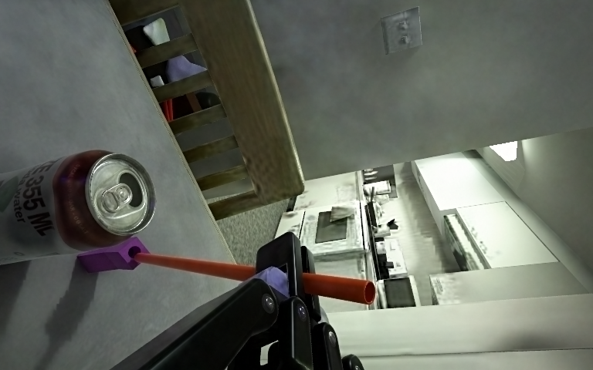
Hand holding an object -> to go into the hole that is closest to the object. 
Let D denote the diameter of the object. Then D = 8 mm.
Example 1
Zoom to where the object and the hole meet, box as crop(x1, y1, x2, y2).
crop(110, 210, 210, 310)
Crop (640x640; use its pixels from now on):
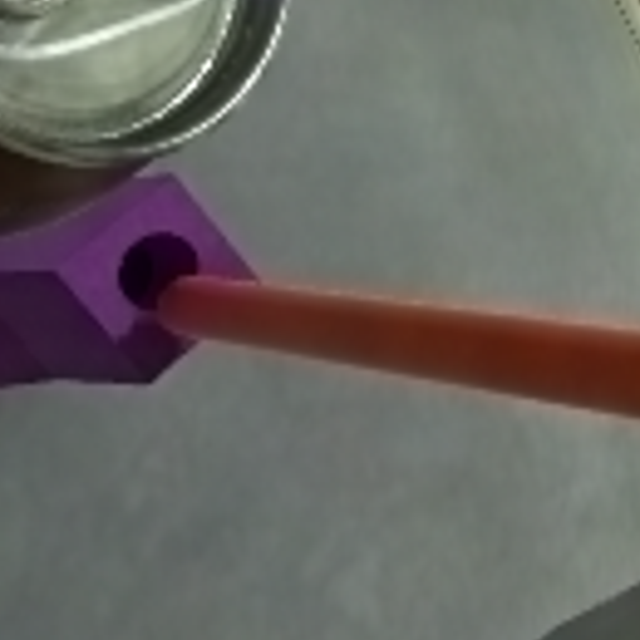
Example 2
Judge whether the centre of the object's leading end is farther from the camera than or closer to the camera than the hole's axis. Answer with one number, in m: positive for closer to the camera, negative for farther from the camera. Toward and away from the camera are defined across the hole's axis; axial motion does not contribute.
-0.0024
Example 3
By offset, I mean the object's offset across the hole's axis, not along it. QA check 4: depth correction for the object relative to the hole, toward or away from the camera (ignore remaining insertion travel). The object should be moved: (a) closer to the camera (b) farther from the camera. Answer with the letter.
a
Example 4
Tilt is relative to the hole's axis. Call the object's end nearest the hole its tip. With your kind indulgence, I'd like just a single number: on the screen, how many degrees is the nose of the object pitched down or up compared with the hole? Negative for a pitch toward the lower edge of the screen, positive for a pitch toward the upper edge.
+3°
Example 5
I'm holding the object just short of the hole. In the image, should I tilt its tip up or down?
Down
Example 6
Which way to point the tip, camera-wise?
Toward the camera.
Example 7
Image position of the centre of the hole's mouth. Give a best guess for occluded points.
(159, 271)
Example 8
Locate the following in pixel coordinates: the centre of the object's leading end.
(187, 305)
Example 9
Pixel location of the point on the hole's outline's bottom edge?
(155, 311)
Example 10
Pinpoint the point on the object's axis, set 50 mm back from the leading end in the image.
(335, 327)
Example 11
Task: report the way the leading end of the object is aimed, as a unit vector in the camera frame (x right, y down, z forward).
[-0.71, 0.11, 0.69]
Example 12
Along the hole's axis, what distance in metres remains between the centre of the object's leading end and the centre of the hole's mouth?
0.0040 m
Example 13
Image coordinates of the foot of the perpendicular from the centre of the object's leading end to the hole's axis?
(172, 271)
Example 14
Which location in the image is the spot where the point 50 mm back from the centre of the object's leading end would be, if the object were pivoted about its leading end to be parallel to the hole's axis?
(373, 304)
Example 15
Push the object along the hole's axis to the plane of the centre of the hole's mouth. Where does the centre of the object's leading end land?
(174, 305)
